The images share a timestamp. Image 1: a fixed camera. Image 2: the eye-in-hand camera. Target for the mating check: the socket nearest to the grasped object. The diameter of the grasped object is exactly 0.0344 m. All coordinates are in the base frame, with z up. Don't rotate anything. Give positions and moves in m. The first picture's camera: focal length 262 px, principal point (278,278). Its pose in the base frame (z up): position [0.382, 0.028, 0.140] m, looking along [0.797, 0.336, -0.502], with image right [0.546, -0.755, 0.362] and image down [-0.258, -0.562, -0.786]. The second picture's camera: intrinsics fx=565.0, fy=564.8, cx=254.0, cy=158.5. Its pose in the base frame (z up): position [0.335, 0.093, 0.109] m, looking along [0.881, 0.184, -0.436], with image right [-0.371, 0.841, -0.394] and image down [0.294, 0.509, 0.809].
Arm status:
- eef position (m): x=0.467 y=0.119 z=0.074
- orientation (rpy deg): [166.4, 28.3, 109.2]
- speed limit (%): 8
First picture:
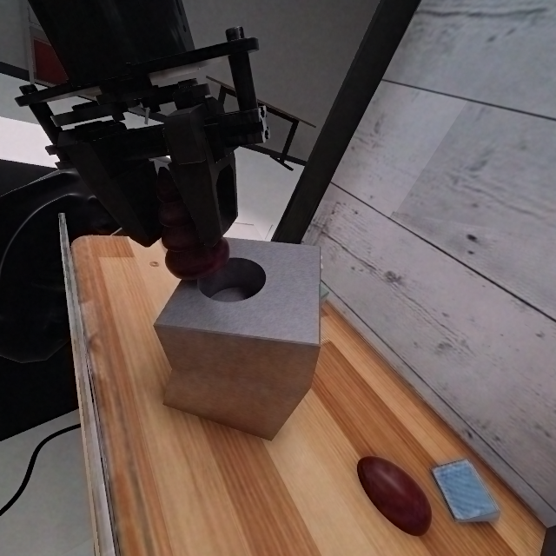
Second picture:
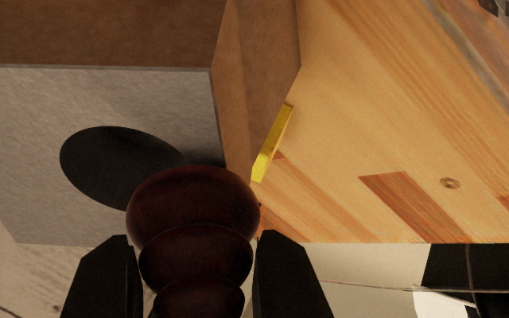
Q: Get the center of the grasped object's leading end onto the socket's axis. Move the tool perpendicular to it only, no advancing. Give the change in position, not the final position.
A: x=0.005 y=-0.017 z=0.005
